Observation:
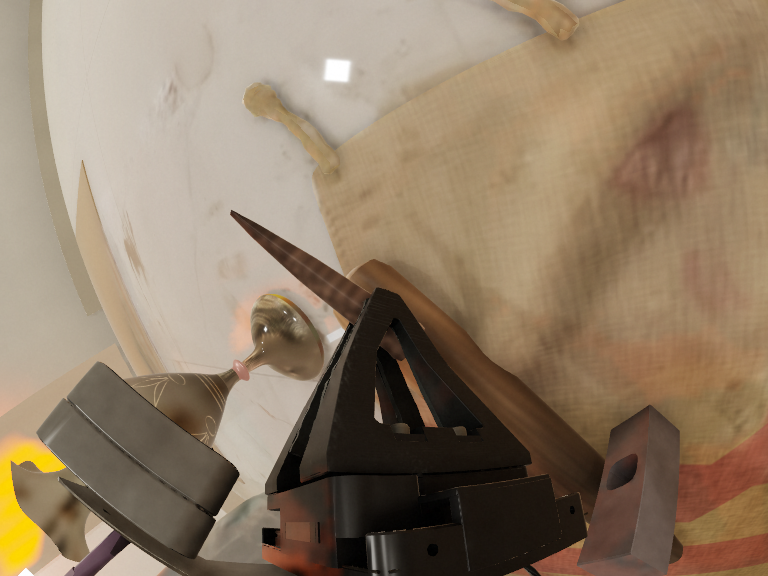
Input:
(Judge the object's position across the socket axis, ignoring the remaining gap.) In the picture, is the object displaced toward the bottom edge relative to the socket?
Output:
Yes

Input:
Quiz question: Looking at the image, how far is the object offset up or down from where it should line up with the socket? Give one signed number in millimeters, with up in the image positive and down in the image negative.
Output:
-10.7 mm

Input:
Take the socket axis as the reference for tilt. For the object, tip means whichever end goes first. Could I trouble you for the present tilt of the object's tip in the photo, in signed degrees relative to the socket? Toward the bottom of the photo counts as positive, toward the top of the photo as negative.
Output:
-2.1°

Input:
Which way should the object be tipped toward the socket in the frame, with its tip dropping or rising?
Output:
dropping

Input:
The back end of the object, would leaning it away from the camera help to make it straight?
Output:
Yes

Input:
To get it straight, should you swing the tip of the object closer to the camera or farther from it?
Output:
closer
